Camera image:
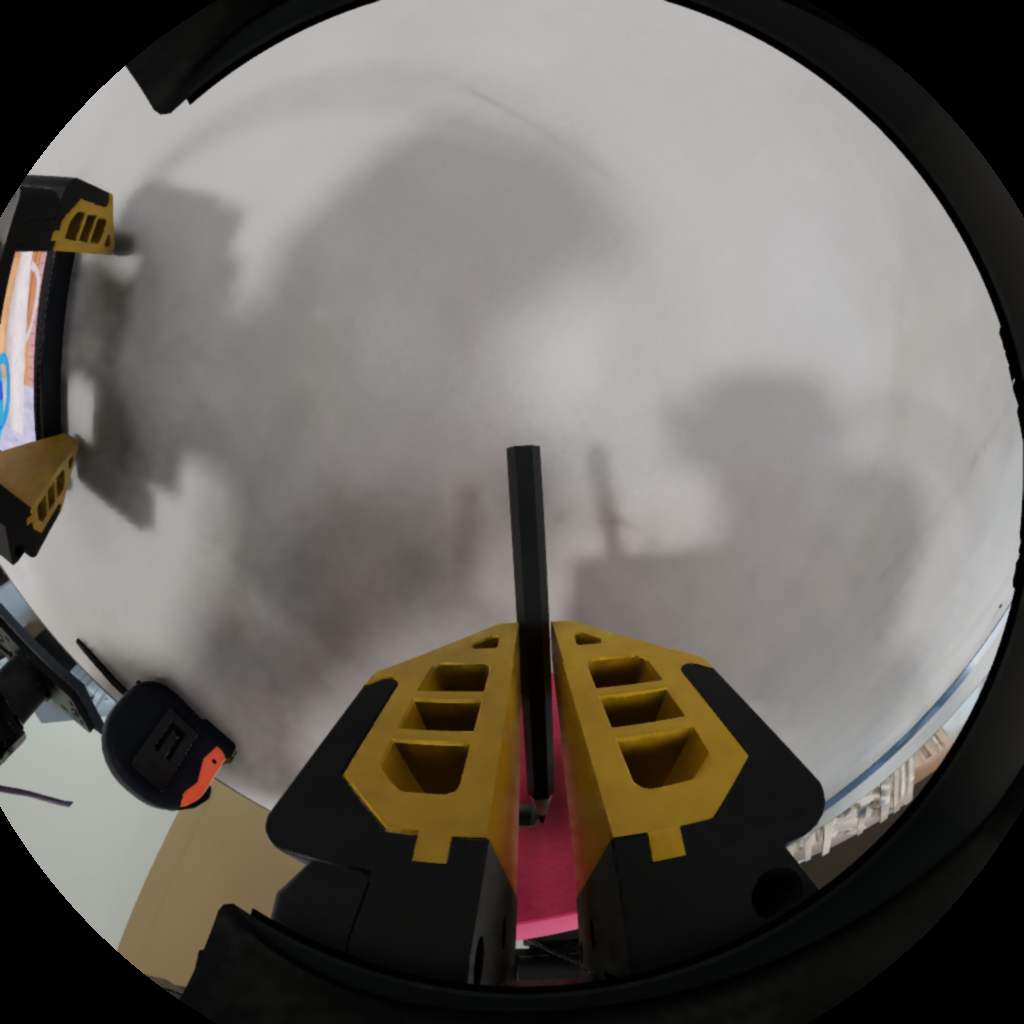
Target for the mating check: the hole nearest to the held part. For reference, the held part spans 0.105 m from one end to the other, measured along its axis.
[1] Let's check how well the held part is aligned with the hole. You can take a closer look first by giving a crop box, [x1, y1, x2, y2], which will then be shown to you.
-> [460, 770, 590, 900]
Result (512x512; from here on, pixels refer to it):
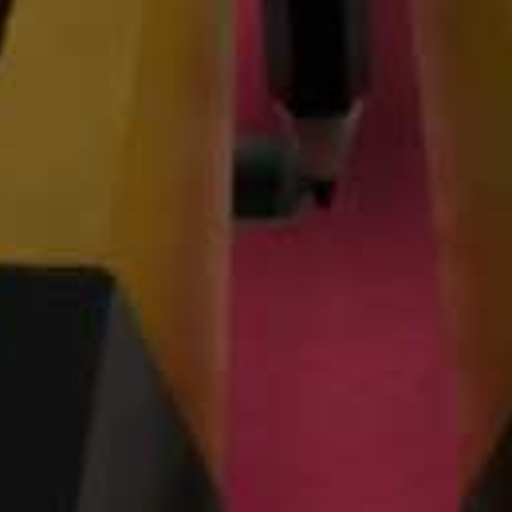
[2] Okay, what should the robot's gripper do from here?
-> Tilt the held part's back end 8° right and 18° towards the camera, pivoting on its leading end. Shift the held part 5.1 mm left and 5.8 mm away from the camera. Then slide it straight in.
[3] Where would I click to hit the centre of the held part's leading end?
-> [323, 205]
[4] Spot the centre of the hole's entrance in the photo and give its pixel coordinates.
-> [261, 178]
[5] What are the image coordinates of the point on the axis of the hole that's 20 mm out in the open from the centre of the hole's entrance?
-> [276, 68]
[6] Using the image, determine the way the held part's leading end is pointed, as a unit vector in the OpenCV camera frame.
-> [0.06, 1.00, 0.05]
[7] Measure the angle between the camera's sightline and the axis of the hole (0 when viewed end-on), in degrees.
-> 25
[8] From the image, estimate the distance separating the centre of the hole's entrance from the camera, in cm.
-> 14.1 cm
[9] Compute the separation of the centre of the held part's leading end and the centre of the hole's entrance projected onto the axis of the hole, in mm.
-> 8.7
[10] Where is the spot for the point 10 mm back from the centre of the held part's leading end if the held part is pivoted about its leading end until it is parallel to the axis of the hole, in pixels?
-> [335, 150]
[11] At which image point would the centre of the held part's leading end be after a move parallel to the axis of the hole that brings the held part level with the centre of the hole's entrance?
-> [314, 246]
